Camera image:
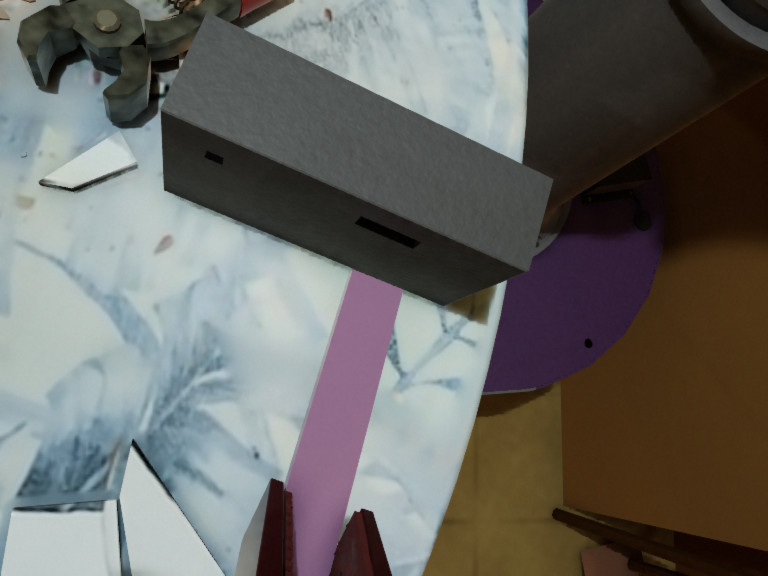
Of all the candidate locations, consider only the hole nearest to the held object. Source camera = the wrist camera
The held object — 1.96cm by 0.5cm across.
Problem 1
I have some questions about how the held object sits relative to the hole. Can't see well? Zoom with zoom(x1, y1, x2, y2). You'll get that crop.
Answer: zoom(220, 80, 570, 430)
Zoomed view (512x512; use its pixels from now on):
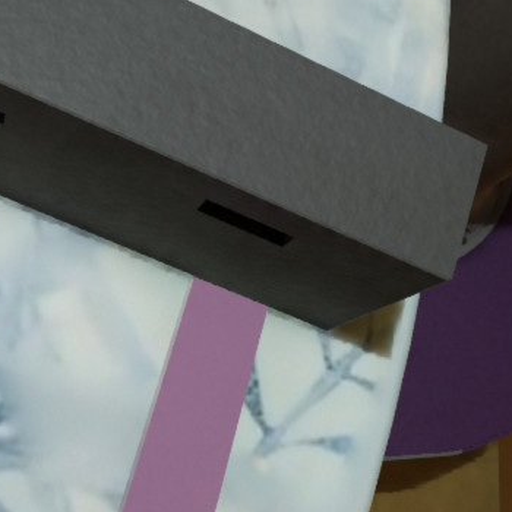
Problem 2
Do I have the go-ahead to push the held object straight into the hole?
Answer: No. Tilt the held object's rear end 2.7° left and 10.4° away from the camera, pivoting on its leading end. Shift the held object 1.7 mm left and 3.3 mm towards the camera. Then push it straight in.
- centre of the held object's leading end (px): (228, 295)
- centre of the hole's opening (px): (245, 223)
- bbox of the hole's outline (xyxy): [196, 199, 295, 247]
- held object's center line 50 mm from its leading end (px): (172, 491)
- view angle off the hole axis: 68.9°
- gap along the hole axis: 17.8 mm
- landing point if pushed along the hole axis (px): (250, 230)
